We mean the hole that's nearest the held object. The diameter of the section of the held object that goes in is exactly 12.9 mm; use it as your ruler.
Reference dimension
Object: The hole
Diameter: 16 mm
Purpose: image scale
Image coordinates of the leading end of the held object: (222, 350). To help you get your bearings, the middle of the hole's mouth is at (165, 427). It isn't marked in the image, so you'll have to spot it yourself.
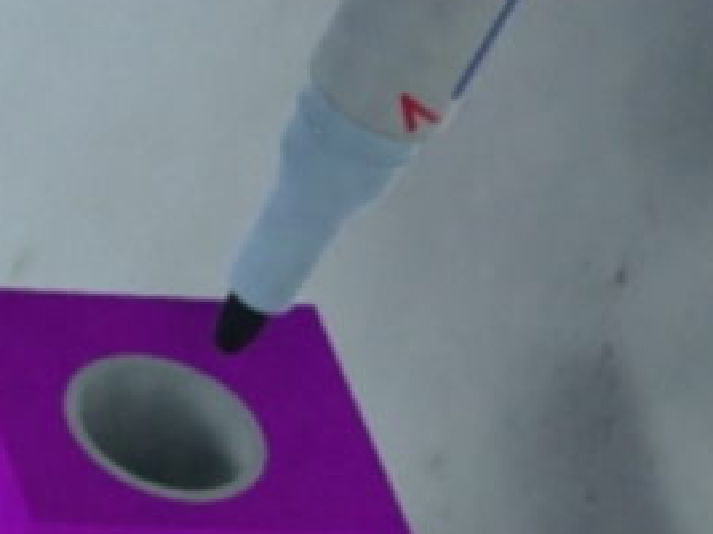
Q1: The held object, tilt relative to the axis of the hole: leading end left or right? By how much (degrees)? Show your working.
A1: Leading end at (222, 350)
30 mm back along its center line: (370, 101)
If it were straight, that would be at (333, 91)
The difference has a component of 38.6 px right
At about 11.81 px/mm, that's 38.6 / 11.81 = 3.3 mm
Its back end leans asin(3.3 / 30) = 6° that way, so its leading end points left
Answer: Left, 6°
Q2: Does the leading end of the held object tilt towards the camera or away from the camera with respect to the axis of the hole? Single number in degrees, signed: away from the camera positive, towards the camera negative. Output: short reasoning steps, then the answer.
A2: Leading end at (222, 350)
30 mm back along its center line: (370, 101)
If it were straight, that would be at (333, 91)
The difference has a component of 7.3 px away from the camera
At about 6.71 px/mm, that's 7.3 / 6.71 = 1.1 mm
Its back end leans asin(1.1 / 30) = 2° that way, so its leading end points towards the camera
Answer: -2
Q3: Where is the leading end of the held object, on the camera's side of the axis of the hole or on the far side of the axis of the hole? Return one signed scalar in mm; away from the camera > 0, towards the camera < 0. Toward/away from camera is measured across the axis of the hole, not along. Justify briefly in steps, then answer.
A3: Leading end at (222, 350), hole at (165, 427)
Gap along the axis ≈ 9.2 mm
Pushed straight in, it lands at (190, 427)
Its miss has a component of 9.6 px away from the camera
Scale that way ≈ 7.0 px/mm
Offset = 9.6 / 7.0 = 1.4 mm
Answer: 1.4
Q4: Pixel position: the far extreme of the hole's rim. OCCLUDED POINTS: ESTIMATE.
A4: (187, 375)
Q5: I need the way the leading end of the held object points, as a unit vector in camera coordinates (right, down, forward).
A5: [-0.42, 0.72, 0.55]
